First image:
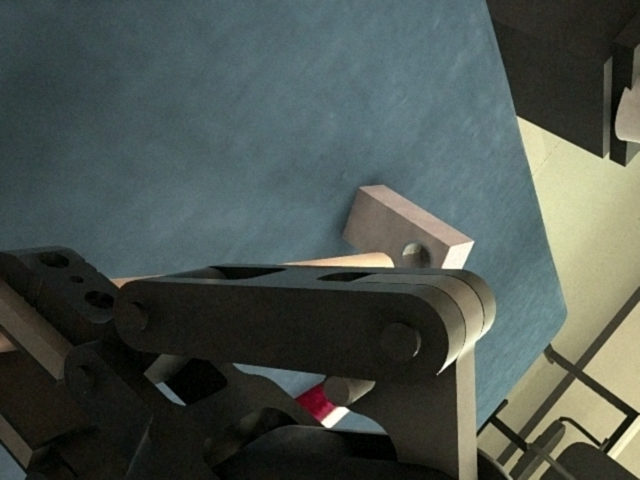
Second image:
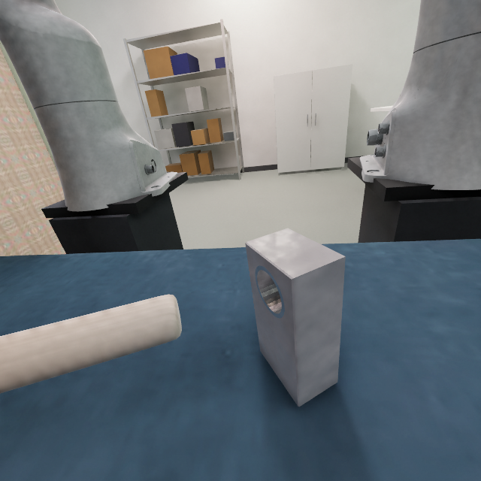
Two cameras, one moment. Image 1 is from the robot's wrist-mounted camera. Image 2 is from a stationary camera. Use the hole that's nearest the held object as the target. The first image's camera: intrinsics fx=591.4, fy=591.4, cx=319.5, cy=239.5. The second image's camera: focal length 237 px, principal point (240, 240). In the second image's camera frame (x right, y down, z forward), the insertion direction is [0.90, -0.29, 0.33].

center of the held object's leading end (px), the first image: (381, 268)
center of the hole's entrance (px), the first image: (416, 259)
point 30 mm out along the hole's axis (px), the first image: (377, 269)
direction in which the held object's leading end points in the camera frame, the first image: [0.61, -0.03, 0.79]
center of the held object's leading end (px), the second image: (178, 314)
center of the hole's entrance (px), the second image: (268, 291)
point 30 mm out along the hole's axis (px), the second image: (190, 324)
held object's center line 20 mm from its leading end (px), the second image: (113, 331)
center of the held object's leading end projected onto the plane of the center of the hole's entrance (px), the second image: (263, 280)
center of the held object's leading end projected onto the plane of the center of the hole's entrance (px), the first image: (423, 257)
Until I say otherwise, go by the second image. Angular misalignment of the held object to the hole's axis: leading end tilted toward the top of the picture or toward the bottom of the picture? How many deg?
8° down
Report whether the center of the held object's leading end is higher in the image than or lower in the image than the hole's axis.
higher
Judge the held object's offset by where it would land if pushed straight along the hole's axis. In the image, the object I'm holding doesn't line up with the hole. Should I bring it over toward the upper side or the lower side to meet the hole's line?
lower
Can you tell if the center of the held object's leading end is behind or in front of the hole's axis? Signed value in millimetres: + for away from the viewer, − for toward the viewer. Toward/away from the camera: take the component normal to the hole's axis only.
0.2
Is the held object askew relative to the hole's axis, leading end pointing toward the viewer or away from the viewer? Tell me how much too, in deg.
4° toward
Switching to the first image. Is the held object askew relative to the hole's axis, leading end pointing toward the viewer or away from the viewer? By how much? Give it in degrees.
8° away
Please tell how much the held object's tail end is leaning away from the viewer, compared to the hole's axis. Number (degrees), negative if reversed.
-8
